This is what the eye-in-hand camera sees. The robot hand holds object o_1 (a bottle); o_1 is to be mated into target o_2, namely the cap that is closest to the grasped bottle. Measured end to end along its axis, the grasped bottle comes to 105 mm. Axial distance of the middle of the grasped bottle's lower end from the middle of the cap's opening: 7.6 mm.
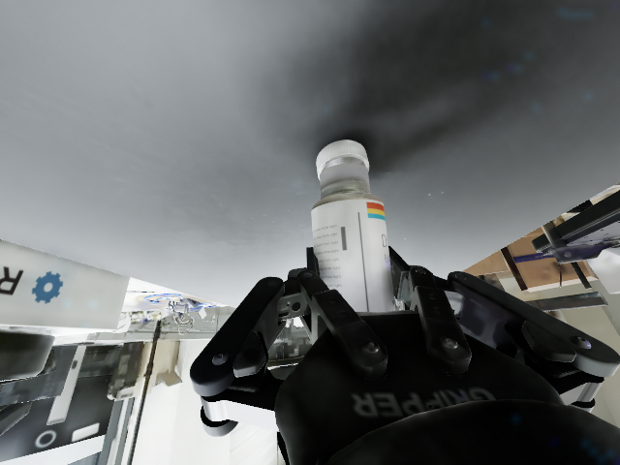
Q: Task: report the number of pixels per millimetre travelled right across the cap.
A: 1.3
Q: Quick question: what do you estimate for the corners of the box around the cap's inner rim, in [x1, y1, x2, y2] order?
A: [320, 156, 366, 186]
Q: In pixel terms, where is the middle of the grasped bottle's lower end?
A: (343, 174)
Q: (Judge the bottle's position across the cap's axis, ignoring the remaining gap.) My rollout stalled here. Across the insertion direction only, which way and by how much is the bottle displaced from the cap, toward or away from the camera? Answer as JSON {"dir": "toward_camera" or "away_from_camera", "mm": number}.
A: {"dir": "toward_camera", "mm": 8.1}
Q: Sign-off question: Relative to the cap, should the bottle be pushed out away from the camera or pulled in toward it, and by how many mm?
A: Out away from the camera, 8.1 mm
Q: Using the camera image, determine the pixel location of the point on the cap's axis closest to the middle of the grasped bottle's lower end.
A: (344, 180)
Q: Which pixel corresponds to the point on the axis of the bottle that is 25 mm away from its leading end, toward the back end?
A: (346, 207)
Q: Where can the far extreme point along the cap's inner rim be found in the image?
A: (345, 186)
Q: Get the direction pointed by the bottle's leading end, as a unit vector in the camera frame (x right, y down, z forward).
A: [-0.06, -0.98, 0.16]
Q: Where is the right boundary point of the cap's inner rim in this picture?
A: (366, 167)
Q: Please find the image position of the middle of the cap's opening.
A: (343, 173)
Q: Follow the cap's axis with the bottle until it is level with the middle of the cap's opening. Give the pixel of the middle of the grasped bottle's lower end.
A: (341, 166)
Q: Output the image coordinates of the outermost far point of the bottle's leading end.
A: (345, 182)
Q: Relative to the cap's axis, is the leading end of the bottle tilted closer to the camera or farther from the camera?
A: closer
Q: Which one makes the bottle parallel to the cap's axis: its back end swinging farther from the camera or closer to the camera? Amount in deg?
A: 15 degrees closer
